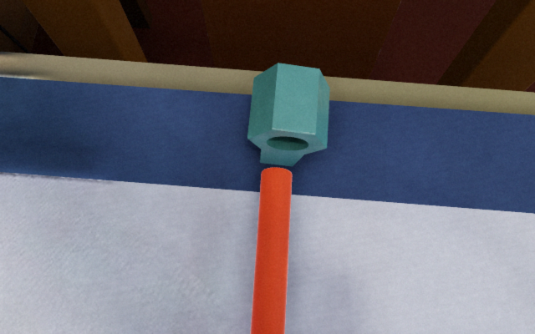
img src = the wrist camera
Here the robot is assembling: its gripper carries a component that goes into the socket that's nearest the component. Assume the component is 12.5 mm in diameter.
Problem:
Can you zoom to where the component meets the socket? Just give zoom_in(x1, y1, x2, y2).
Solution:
zoom_in(180, 100, 390, 310)
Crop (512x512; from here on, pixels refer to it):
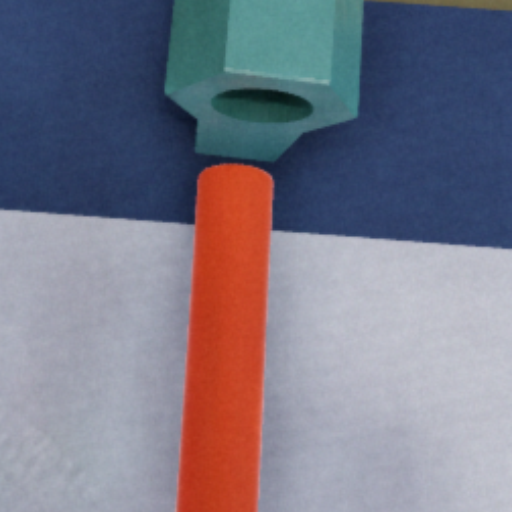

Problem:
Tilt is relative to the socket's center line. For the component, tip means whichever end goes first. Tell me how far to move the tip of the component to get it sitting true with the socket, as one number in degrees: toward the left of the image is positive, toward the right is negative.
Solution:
-2°

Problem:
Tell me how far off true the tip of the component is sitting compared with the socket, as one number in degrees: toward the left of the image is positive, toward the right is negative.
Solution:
2°

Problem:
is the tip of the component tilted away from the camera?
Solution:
yes

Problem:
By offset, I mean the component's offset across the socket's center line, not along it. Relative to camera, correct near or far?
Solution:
Near

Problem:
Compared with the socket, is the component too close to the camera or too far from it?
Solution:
Too far

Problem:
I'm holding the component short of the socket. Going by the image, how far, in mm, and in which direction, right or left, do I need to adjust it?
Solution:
3.4 mm, right

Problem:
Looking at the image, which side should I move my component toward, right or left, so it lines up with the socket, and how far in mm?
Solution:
Right, 3.4 mm

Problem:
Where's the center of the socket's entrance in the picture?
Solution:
(261, 106)

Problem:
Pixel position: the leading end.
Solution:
(235, 175)

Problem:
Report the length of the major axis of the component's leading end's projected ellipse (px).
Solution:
75 px

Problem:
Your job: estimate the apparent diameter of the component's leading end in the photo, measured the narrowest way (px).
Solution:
25 px

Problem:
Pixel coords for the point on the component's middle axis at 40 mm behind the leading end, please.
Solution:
(221, 424)

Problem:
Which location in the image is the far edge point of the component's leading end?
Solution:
(235, 187)

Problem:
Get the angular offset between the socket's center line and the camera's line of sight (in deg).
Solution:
71°

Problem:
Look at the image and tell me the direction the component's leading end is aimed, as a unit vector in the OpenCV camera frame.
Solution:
[0.06, -0.94, 0.34]

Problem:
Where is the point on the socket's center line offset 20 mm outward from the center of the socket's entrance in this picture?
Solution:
(252, 226)

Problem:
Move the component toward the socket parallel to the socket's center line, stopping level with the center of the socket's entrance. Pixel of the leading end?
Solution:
(240, 115)

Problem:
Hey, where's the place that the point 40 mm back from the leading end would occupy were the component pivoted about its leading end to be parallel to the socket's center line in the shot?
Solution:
(215, 424)

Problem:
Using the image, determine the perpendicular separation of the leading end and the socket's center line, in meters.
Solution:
0.0063 m
